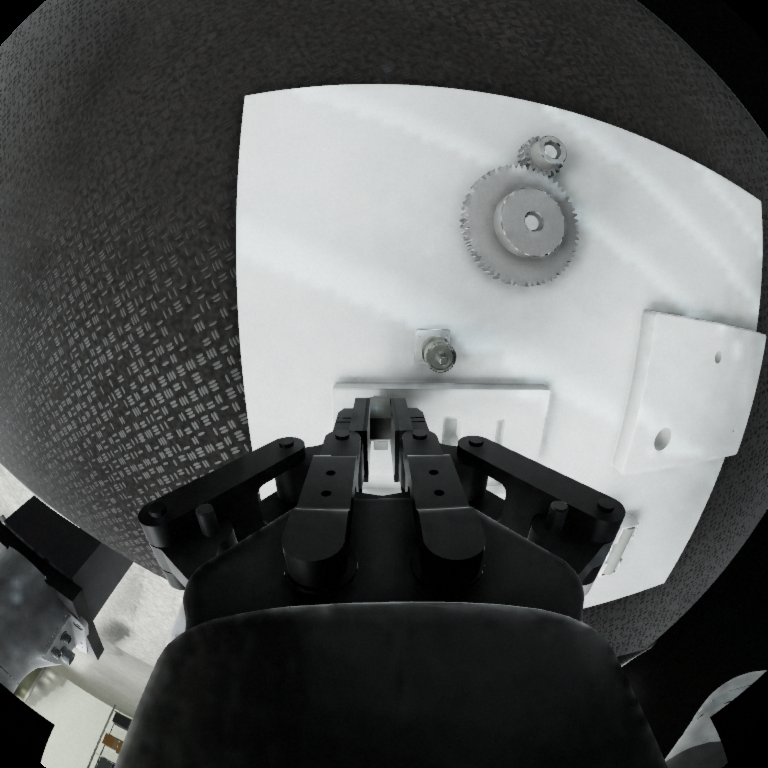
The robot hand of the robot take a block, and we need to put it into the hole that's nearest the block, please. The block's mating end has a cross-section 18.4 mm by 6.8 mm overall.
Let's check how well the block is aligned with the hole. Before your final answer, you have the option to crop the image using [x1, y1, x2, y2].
[330, 330, 460, 460]
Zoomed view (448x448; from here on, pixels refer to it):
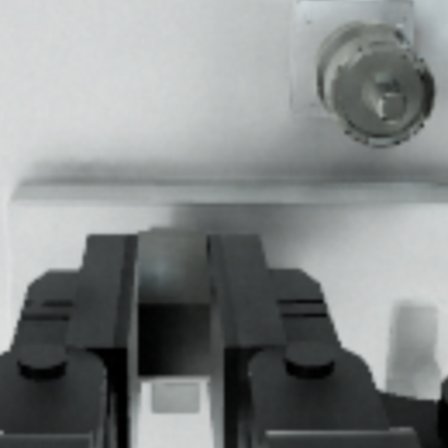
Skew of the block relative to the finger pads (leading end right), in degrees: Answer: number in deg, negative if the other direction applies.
0
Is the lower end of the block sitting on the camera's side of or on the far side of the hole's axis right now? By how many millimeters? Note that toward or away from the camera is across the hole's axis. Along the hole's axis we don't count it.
12 mm to the camera's side
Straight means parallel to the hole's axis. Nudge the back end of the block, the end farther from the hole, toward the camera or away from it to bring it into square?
Away from it
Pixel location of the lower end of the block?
(173, 287)
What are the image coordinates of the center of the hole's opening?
(176, 356)
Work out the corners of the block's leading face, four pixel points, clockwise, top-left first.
(149, 225), (197, 225), (196, 348), (150, 348)
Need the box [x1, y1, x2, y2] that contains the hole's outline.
[150, 297, 202, 413]
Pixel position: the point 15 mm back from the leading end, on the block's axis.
(173, 317)
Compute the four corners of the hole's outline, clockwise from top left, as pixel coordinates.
(151, 297), (202, 297), (200, 413), (150, 413)
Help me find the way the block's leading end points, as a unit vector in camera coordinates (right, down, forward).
[-0.01, -0.18, 0.98]
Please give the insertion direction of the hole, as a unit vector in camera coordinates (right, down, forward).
[-0.01, -0.30, 0.95]
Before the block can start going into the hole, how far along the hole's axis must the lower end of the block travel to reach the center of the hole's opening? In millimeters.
3 mm
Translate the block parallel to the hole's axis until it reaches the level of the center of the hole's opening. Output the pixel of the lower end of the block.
(173, 281)
